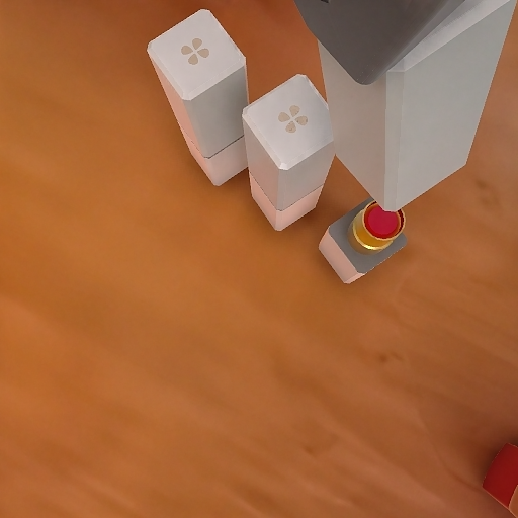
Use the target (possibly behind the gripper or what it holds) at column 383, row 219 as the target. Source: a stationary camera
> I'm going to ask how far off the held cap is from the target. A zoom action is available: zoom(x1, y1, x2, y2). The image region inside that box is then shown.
zoom(218, 20, 518, 320)
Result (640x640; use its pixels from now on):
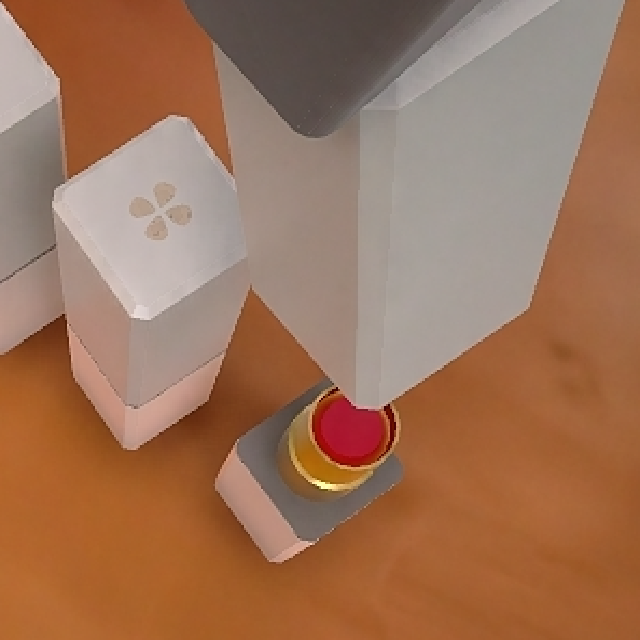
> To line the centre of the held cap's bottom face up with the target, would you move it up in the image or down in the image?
Down
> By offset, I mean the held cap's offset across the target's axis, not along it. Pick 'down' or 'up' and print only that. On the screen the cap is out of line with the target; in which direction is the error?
up
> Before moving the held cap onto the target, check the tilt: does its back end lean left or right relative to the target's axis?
Left
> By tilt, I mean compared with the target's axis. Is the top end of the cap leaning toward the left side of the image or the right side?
Left side
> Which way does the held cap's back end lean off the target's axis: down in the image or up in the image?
Up
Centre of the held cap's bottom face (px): (386, 287)
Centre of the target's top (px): (353, 425)
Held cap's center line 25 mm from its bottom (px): (397, 121)
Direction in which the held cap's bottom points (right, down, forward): [0.24, 0.34, 0.91]
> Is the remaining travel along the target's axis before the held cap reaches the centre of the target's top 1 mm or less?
No
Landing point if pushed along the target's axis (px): (309, 392)
